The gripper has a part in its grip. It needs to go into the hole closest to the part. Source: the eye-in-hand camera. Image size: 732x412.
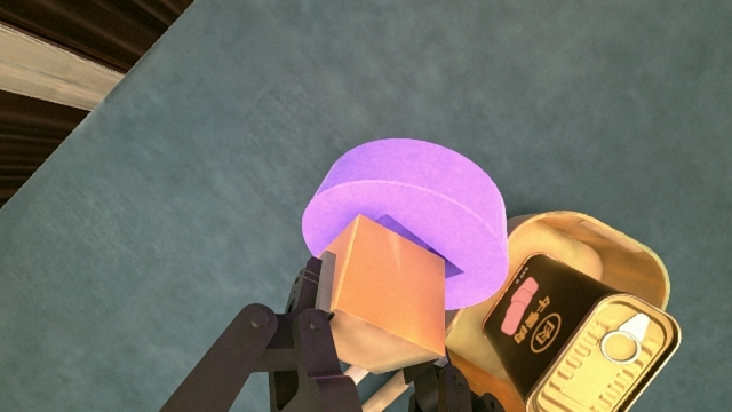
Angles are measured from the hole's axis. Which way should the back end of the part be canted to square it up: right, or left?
It should be canted left.
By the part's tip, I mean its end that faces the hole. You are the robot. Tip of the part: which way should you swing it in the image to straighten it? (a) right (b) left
a
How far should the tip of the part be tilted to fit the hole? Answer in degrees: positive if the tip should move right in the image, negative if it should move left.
+8°
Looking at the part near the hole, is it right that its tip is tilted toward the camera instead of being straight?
No
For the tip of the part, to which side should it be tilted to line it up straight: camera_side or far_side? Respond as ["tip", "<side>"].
["tip", "camera_side"]
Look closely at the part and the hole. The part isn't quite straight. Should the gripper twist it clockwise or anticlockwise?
clockwise
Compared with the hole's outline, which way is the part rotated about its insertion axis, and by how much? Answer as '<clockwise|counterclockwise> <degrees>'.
counterclockwise 4
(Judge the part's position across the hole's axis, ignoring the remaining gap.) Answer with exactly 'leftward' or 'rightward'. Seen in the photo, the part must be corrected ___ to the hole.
rightward
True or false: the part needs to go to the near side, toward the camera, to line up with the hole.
False
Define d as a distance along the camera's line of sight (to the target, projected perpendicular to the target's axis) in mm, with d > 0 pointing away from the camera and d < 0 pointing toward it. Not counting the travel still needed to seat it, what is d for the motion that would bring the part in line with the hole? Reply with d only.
7.0
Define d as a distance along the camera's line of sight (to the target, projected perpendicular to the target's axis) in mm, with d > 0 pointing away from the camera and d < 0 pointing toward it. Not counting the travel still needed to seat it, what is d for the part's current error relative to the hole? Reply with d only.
-7.0
